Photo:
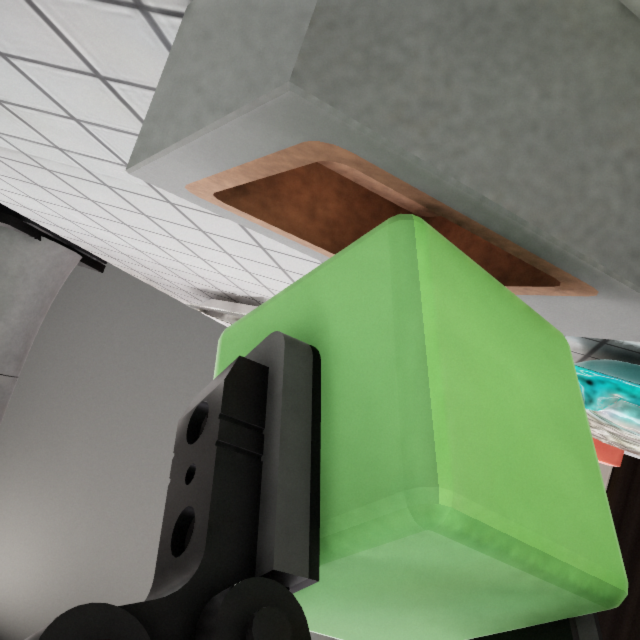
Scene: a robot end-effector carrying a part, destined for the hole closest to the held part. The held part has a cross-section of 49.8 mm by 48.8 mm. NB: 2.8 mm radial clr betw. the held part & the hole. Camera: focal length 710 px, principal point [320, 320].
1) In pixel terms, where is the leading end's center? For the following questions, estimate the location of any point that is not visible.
[392, 331]
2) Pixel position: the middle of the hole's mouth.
[375, 237]
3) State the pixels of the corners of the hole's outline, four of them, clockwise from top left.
[206, 194], [333, 156], [571, 286], [400, 285]
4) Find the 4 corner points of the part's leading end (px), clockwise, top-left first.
[217, 328], [405, 200], [567, 333], [383, 419]
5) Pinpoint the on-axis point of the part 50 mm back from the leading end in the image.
[408, 598]
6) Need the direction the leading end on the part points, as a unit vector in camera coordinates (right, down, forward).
[0.02, -0.79, 0.61]
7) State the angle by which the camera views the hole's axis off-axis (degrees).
75°
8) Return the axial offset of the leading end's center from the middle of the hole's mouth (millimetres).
18 mm
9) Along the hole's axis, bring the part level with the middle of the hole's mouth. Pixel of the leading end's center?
[419, 245]
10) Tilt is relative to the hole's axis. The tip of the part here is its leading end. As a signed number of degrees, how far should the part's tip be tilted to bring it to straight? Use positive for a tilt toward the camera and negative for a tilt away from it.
+31°
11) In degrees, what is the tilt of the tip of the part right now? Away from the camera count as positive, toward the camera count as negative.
+31°
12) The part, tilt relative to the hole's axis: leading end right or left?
left
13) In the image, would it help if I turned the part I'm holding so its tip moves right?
Yes
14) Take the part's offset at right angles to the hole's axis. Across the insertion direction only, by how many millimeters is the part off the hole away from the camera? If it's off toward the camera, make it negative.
-4 mm
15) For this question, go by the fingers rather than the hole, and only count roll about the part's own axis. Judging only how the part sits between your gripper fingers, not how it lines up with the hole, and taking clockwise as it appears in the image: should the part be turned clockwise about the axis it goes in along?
No
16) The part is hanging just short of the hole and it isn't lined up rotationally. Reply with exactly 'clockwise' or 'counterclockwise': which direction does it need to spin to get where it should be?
counterclockwise
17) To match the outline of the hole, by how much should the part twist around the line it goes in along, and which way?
Anticlockwise, 8°.
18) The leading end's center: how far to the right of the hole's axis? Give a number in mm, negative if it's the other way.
9
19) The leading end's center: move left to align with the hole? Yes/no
yes
